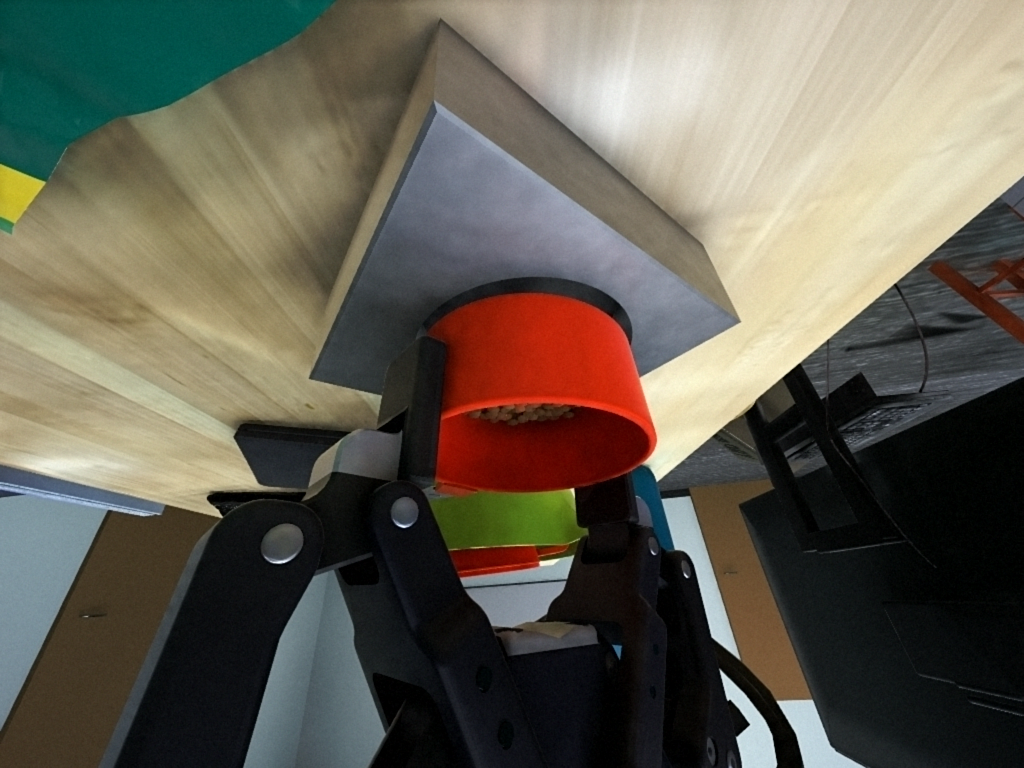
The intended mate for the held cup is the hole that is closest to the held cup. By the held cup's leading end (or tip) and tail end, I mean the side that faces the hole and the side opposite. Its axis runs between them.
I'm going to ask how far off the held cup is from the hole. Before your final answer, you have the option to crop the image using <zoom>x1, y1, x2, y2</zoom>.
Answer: <zoom>290, 170, 750, 630</zoom>
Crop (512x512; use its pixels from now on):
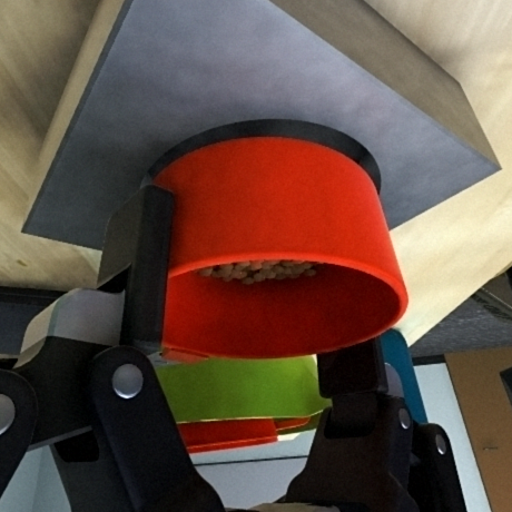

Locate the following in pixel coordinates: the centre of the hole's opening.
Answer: (260, 208)

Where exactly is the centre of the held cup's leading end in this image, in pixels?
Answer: (259, 220)

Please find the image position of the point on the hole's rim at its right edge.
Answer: (378, 195)

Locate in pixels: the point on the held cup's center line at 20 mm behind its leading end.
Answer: (262, 277)

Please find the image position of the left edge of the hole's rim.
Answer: (144, 220)

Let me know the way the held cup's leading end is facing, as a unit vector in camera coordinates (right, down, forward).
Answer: [-0.02, -0.85, 0.53]

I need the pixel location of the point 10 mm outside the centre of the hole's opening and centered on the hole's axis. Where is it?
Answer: (262, 233)

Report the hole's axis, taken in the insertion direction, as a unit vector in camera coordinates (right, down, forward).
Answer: [-0.07, -0.86, 0.50]

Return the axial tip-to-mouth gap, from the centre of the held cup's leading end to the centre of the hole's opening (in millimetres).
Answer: 8

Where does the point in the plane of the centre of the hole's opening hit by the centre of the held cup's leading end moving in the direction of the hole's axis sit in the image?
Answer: (257, 200)

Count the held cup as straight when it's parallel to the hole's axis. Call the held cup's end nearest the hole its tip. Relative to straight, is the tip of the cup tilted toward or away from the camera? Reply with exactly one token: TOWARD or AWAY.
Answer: AWAY

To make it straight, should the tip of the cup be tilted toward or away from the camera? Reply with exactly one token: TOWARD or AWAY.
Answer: TOWARD

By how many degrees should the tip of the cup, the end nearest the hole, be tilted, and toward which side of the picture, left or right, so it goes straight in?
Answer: 3° to the left

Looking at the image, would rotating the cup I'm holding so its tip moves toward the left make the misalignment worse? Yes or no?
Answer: No

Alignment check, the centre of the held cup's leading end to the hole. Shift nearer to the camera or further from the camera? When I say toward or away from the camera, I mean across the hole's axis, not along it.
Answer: Further

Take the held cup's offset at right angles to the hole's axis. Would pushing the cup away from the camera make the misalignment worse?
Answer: No
